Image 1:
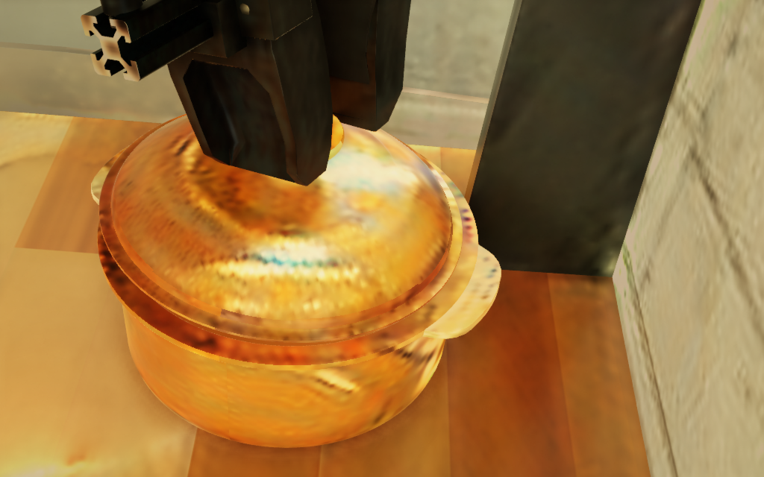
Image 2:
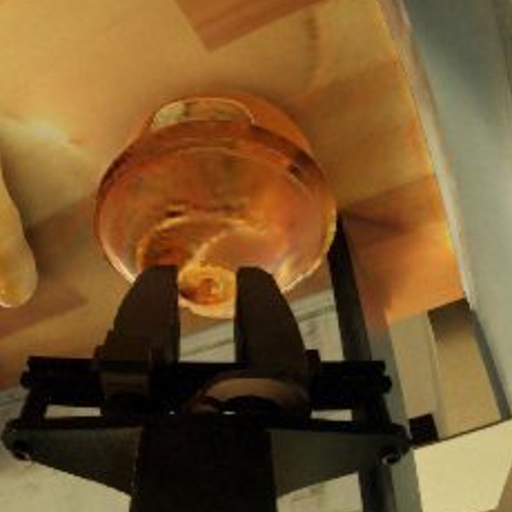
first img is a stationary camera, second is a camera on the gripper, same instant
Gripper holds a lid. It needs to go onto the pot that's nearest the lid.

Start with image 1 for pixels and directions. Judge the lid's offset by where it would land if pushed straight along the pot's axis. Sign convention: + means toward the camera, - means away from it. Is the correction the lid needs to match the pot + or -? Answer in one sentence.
The correction is -.

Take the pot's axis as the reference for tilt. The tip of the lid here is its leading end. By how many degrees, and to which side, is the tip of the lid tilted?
4° to the left

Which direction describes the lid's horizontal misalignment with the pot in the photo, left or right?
Left

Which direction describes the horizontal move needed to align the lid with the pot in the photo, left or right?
Right
